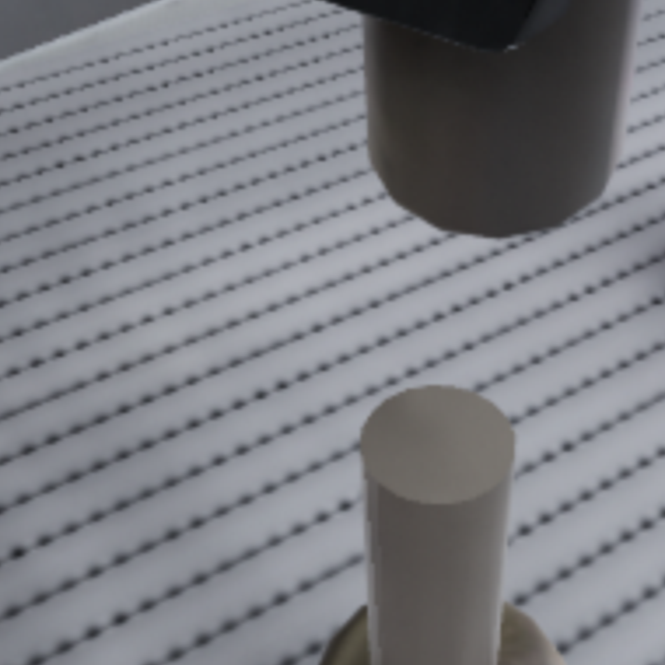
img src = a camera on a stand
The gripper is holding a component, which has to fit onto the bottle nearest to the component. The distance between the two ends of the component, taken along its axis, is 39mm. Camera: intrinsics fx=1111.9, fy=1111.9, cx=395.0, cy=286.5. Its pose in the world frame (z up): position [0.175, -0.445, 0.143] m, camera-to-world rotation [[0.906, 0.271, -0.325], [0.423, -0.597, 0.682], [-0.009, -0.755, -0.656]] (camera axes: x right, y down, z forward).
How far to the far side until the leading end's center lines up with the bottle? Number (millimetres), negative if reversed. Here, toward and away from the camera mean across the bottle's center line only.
-1.9

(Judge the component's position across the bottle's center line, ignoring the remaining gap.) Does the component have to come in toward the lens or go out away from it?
in

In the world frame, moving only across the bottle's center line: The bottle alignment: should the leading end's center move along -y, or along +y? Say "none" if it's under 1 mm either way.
-y

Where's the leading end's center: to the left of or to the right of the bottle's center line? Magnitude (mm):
right, 3.0 mm

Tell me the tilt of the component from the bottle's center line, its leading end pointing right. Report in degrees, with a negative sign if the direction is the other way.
0.9

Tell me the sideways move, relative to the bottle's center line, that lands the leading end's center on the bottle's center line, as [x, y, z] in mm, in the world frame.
[-2.1, -2.8, 0.0]

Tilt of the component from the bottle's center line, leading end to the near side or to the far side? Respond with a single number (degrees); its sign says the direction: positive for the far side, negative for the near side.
10.9

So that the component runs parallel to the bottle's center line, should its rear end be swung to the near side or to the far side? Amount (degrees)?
far side, 10.9 degrees

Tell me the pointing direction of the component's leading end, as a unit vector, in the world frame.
[-0.05, 0.18, -0.98]
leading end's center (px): (493, 151)
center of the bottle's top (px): (438, 441)
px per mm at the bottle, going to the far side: 10.1
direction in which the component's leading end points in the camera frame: [0.04, 0.62, 0.79]
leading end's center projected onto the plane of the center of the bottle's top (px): (477, 424)
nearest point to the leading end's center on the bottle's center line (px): (444, 167)
